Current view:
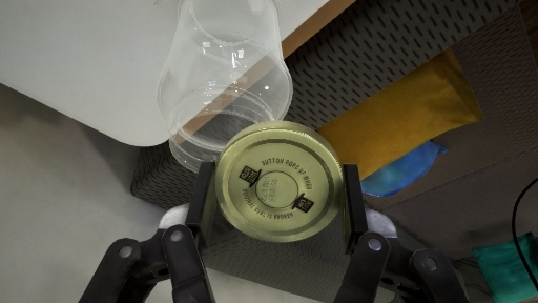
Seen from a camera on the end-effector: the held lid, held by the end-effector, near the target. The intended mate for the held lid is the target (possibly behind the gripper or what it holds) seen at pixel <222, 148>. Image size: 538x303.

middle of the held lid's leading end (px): (278, 180)
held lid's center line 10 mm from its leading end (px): (277, 189)
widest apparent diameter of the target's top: 106 px
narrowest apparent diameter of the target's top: 69 px
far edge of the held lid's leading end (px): (273, 230)
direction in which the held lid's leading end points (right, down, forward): [0.08, -0.40, 0.91]
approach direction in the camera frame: [-0.05, -0.76, 0.65]
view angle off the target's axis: 49.2°
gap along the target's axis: 23.0 mm
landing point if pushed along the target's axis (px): (275, 147)
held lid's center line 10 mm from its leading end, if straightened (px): (280, 196)
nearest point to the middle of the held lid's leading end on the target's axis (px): (220, 182)
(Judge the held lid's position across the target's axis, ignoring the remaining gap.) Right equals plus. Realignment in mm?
-30.6 mm
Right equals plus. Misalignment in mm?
30.6 mm
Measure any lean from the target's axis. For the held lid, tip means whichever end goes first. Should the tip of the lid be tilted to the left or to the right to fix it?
The tip should be tilted to the left.
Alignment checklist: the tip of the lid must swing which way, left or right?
left
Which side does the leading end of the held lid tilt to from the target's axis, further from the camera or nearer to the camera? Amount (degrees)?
further, 25.9°
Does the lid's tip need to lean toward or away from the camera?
It needs to lean toward the camera.
